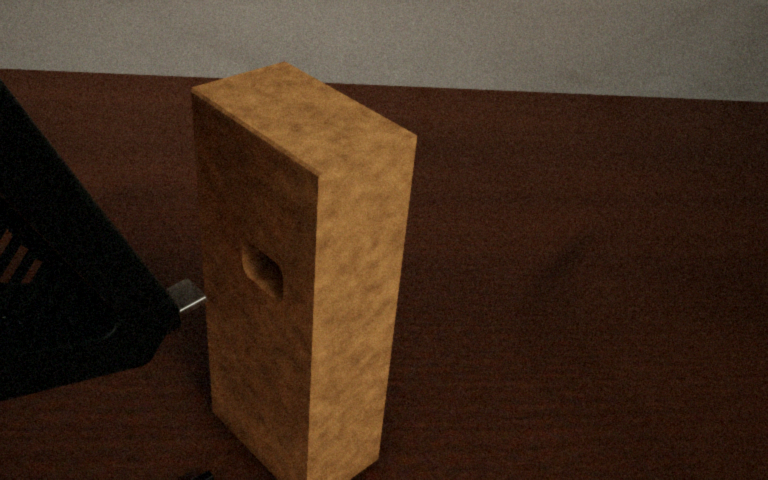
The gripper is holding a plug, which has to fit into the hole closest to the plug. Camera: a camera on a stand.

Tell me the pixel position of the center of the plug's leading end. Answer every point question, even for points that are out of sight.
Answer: (197, 289)

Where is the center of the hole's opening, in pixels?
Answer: (262, 270)

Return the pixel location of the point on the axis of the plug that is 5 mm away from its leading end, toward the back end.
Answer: (177, 300)

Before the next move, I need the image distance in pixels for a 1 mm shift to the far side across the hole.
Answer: 2.0

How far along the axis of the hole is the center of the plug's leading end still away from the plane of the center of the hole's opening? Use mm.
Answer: 17.6 mm

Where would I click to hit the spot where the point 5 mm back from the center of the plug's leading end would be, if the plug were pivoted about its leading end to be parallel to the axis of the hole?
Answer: (177, 298)

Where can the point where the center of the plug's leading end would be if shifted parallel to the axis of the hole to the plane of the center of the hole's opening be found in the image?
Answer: (263, 259)

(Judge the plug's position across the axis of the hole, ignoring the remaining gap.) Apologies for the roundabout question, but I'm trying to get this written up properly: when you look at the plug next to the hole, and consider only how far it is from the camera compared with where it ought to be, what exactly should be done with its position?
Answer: Move it farther from the camera

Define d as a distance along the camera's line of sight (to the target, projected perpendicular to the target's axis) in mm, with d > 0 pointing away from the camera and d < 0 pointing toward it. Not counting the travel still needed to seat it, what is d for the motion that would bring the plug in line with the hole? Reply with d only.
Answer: 2.7

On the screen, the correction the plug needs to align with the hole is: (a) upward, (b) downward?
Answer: (b) downward

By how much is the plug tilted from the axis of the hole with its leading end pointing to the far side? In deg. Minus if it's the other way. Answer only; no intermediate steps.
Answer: -3.8

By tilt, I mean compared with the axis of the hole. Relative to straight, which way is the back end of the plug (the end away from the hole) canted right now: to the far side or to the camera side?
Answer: Far side

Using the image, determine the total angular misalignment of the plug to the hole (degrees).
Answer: 5.6°
